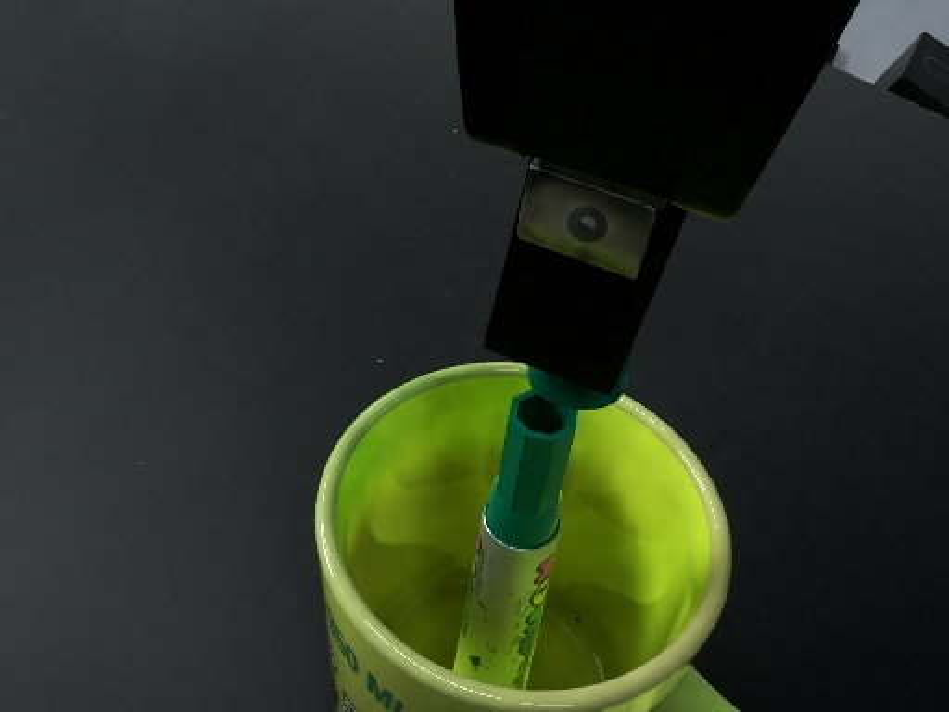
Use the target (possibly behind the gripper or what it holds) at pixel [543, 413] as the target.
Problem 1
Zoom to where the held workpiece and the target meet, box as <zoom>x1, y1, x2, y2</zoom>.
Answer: <zoom>500, 280, 700, 480</zoom>
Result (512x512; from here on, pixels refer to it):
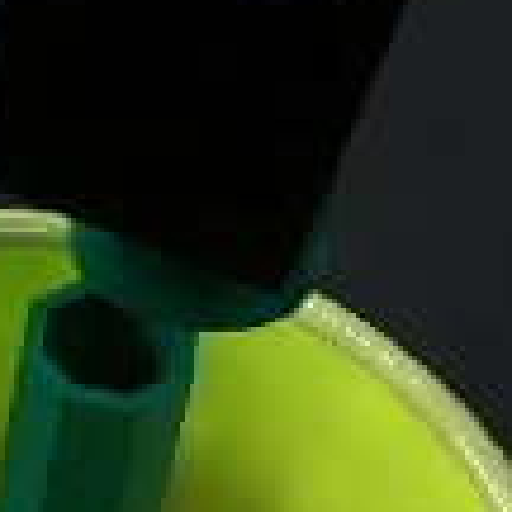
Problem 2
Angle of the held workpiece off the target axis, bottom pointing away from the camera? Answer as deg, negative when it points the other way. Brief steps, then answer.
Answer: If it were straight, the held workpiece would be seen about 48° from end-on
It's seen about 51° from end-on
Its tail end leans 51 - 48 = 3° farther from the camera, so its bottom points closer to the camera
So: -3
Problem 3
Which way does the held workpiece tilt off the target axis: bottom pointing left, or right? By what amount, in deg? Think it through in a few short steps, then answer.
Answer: Bottom at (196, 250)
10 mm back along its center line: (212, 131)
If it were straight, that would be at (222, 138)
The difference has a component of 11.1 px left
At about 15.68 px/mm, that's 11.1 / 15.68 = 0.7 mm
Its tail end leans asin(0.7 / 10) = 4° that way, so its bottom points right
So: right, 4°
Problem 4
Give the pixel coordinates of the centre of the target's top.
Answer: (109, 342)
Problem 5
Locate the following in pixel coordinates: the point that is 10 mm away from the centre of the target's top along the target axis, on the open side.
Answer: (130, 240)
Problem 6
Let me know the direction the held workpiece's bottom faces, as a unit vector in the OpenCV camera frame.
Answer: [-0.03, 0.78, 0.62]
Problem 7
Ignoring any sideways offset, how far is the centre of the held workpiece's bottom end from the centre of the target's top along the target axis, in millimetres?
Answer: 9.6 mm
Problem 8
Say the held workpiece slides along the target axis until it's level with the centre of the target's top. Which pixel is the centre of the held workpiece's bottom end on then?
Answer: (173, 347)
